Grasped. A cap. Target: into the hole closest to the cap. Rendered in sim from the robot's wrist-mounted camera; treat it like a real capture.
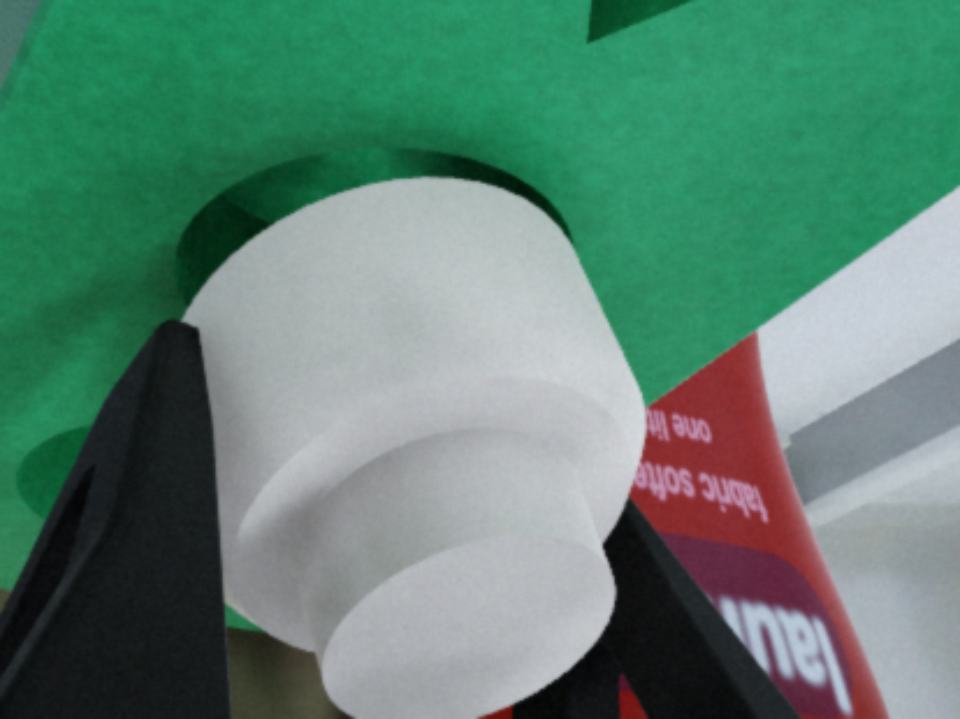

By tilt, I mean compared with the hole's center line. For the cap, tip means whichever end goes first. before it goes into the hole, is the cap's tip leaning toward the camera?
no

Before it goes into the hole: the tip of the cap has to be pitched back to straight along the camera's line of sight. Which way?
Toward the lens

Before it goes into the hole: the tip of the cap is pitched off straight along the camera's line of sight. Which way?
Away from the lens

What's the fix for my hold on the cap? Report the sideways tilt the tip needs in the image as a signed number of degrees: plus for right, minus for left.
13°

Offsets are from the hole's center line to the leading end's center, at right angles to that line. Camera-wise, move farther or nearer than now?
Farther

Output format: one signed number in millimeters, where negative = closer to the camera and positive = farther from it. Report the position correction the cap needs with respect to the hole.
6.5

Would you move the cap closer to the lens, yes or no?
No
